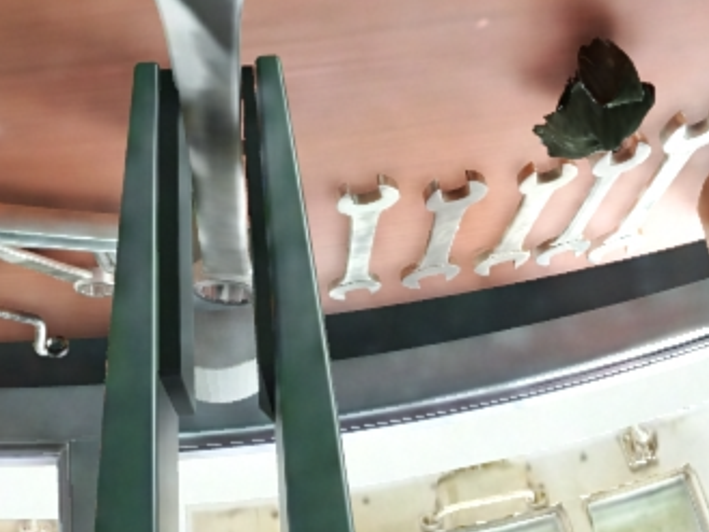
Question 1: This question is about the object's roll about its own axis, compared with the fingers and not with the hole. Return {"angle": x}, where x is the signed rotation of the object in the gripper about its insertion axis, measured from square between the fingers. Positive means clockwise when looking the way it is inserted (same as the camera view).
{"angle": 9}
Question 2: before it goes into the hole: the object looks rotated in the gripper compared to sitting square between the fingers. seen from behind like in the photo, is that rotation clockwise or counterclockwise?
clockwise
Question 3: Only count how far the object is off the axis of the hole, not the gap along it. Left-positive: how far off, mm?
-4.0 mm
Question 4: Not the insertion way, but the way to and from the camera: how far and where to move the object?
2.6 mm farther from the camera
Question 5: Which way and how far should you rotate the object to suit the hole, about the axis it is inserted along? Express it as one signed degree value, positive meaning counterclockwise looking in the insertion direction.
+12°
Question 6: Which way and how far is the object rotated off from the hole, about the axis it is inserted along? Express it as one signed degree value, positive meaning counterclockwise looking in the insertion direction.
-12°
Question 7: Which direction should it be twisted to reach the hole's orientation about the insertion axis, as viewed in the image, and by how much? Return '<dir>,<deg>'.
counterclockwise,12
